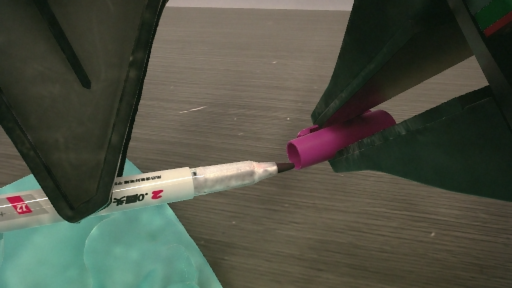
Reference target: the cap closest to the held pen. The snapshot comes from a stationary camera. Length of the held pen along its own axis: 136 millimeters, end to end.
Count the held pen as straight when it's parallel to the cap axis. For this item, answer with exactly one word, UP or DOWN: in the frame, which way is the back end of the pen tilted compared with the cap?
UP

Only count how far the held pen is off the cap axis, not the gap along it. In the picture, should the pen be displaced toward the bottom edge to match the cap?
No

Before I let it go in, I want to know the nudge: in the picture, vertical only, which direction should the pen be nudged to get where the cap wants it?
Up

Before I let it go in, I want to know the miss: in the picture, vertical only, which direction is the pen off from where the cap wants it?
Down

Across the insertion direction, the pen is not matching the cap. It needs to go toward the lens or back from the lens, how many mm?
Back from the lens, 1.4 mm.
